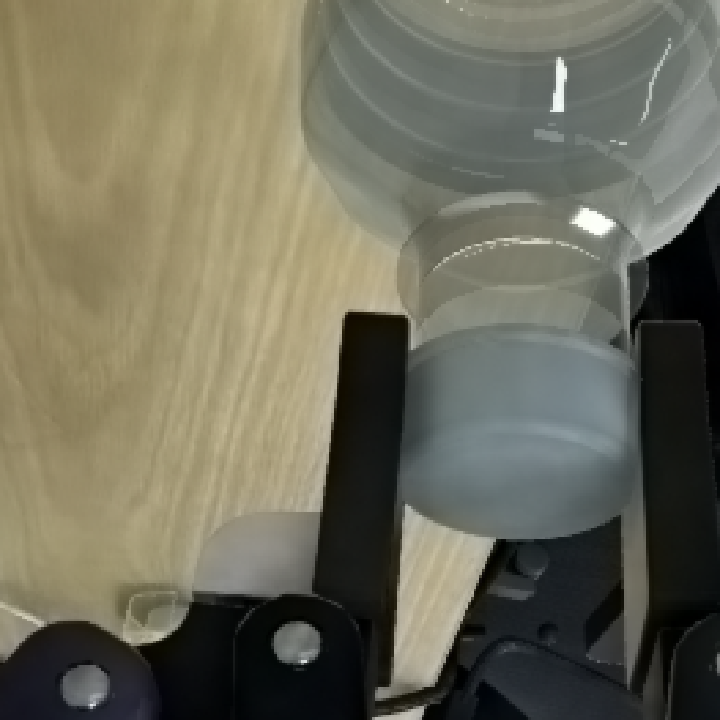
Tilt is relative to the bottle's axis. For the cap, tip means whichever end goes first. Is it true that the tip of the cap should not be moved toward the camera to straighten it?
Yes

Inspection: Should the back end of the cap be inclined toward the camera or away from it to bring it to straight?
The back end should be inclined 4° toward the camera.
